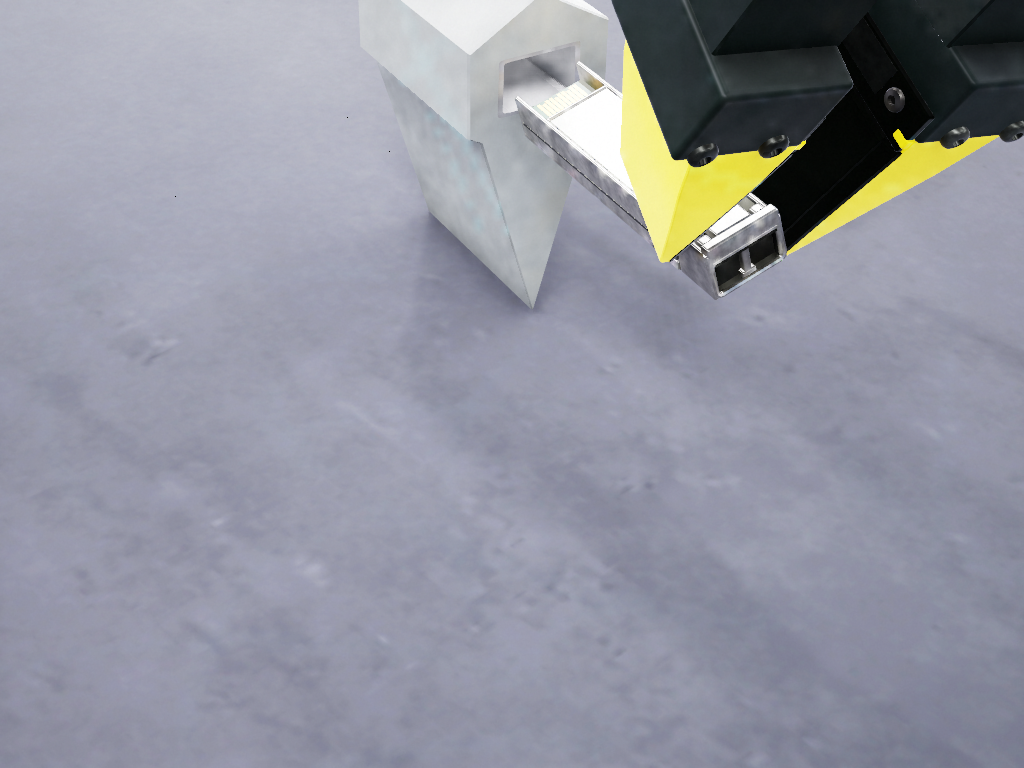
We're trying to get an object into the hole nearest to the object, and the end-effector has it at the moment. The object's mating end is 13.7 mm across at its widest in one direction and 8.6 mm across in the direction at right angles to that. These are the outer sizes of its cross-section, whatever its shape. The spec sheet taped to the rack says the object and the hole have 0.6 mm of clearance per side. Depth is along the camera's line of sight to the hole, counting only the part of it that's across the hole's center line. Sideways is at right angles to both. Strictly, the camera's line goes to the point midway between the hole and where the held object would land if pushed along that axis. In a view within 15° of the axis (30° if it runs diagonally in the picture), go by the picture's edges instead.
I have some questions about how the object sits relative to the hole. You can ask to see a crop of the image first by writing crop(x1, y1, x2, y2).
crop(430, 0, 710, 280)
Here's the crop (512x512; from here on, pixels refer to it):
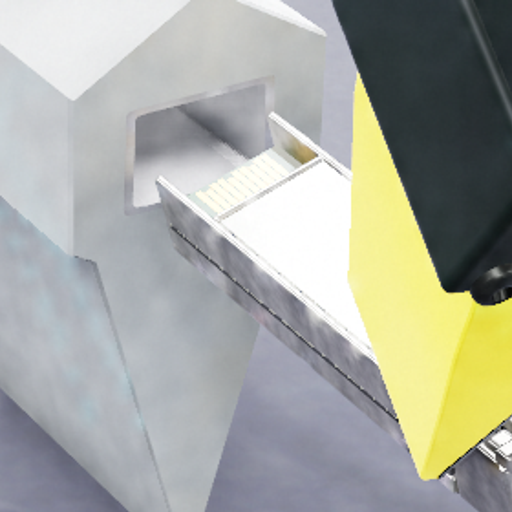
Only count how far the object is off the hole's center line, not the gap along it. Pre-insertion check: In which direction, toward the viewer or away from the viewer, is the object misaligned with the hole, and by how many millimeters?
Toward the viewer, 2.9 mm
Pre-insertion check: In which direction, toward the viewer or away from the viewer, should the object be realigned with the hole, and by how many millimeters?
Away from the viewer, 2.9 mm
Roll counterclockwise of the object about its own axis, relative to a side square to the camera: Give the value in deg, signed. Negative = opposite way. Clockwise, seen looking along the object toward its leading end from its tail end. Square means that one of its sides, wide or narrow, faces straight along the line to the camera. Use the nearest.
-28
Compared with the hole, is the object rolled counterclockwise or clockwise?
counterclockwise
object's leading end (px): (219, 176)
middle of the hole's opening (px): (200, 145)
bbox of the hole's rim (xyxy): [133, 82, 267, 209]
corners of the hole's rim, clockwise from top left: (134, 116), (267, 82), (263, 173), (133, 209)
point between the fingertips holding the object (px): (505, 396)
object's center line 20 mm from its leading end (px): (335, 271)
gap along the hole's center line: 8.1 mm
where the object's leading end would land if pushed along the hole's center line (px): (174, 141)
